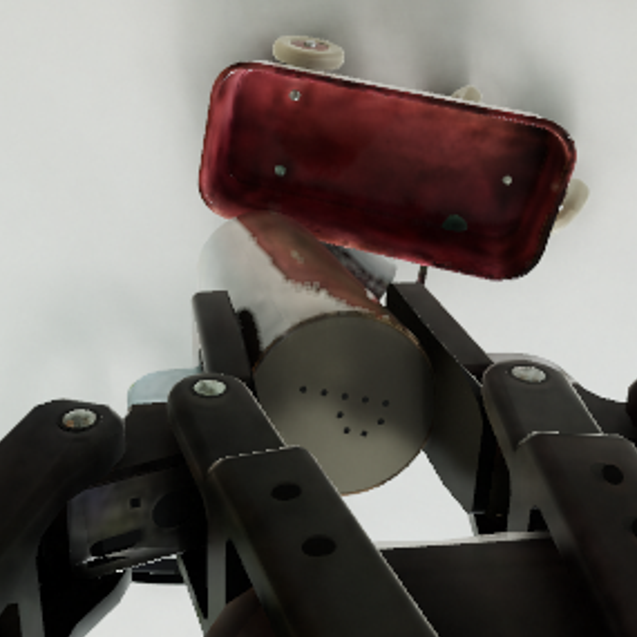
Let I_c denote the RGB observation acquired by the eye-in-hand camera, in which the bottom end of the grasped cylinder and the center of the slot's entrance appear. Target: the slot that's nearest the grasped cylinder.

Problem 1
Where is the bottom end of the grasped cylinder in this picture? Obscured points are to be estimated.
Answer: (259,273)
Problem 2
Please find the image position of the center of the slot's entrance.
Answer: (374,174)
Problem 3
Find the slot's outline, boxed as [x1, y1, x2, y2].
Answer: [199, 63, 578, 283]
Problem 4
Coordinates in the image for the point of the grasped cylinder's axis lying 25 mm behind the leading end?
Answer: (278,303)
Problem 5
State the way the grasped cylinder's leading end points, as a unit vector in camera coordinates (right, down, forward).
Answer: [-0.07, -0.22, 0.97]
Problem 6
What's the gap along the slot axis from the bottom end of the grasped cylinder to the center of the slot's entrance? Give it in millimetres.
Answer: 38 mm
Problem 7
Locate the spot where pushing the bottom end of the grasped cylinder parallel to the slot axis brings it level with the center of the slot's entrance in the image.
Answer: (283,215)
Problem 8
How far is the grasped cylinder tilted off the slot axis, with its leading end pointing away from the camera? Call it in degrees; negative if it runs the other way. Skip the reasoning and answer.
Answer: 16
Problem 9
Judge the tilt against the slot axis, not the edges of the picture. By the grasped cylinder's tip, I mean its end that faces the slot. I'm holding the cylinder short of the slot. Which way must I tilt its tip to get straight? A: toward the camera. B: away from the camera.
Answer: A
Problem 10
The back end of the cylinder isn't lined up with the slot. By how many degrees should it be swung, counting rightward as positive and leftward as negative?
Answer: -16°
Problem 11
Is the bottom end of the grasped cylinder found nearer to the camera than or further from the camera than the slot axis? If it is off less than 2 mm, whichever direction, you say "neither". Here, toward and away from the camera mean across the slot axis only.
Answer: further
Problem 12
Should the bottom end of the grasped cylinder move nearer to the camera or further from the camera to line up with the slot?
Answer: nearer
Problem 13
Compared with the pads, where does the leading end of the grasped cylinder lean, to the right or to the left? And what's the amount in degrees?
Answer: 1° left
